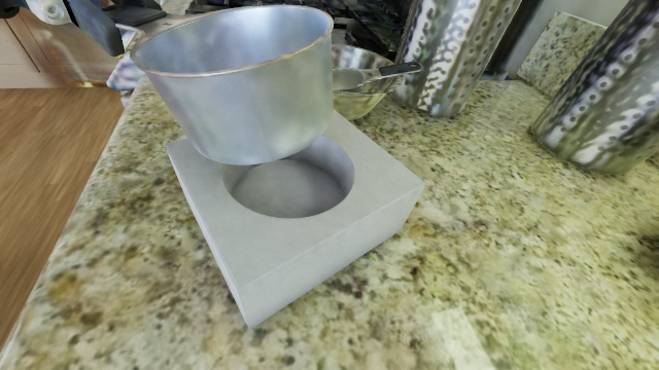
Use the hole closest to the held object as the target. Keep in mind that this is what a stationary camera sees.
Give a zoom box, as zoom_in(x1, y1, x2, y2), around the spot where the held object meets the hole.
zoom_in(160, 0, 470, 310)
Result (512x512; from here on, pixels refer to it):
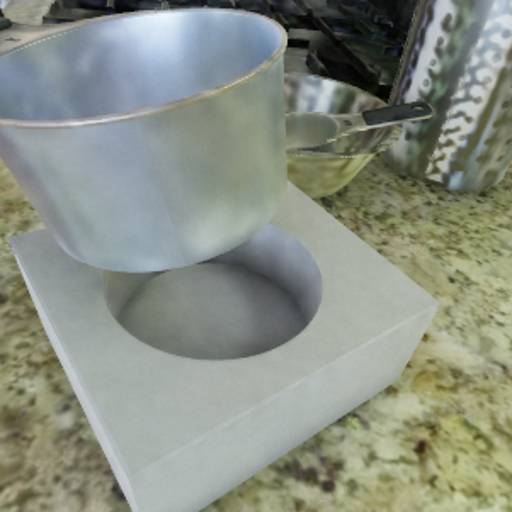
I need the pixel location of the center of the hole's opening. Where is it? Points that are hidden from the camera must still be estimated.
(216, 273)
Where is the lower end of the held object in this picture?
(173, 198)
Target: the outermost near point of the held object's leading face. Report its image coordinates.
(168, 273)
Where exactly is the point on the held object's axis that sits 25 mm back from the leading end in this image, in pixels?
(151, 128)
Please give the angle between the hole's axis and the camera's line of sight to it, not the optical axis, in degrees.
48
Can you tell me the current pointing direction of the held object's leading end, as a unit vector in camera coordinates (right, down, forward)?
[0.09, 0.68, 0.72]
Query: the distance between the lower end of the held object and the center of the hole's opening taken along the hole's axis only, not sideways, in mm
28.7
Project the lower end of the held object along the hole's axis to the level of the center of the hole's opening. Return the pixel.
(176, 260)
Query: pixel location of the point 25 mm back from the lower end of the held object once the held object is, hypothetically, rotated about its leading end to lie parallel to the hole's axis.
(169, 128)
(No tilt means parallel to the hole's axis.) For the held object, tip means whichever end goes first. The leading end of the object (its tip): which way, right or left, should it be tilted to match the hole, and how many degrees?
Left, 12°
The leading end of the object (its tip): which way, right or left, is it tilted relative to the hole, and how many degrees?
Right, 12°
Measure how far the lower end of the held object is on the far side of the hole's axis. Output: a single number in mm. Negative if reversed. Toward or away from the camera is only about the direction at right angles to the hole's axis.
+7.4
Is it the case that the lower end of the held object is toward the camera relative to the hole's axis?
No
